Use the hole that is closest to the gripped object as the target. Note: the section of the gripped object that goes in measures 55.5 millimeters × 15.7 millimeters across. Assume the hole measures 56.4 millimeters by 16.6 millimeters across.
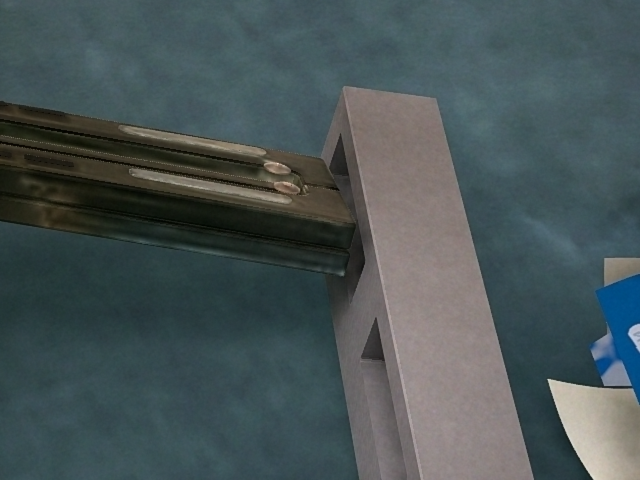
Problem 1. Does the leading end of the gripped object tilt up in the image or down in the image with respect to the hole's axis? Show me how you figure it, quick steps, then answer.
Leading end at (334,215)
50 mm back along its center line: (162,186)
If it were straight, that would be at (161,195)
The difference has a component of 9.1 px up in the image
At about 3.6 px/mm, that's 9.1 / 3.6 = 2.5 mm
Its tail end leans asin(2.5 / 50) = 3° that way, so its leading end points down in the image
Answer: Down
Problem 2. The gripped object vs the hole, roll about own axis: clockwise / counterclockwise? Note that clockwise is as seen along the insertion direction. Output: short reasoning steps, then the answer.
Across its leading end, its midline runs from (328,240) to (341,190)
Matched to the hole, that would run from (327,235) to (342,195)
So it's rolled about 20° counterclockwise
Answer: Counterclockwise
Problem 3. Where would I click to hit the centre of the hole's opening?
(345,216)
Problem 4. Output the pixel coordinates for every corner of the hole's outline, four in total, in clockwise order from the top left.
(340,131), (365,261), (350,305), (326,174)
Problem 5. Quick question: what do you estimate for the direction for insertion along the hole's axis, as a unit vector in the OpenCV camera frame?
[0.96, 0.11, 0.25]
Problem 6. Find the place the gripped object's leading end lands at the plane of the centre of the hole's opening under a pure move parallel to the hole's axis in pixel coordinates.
(345,216)
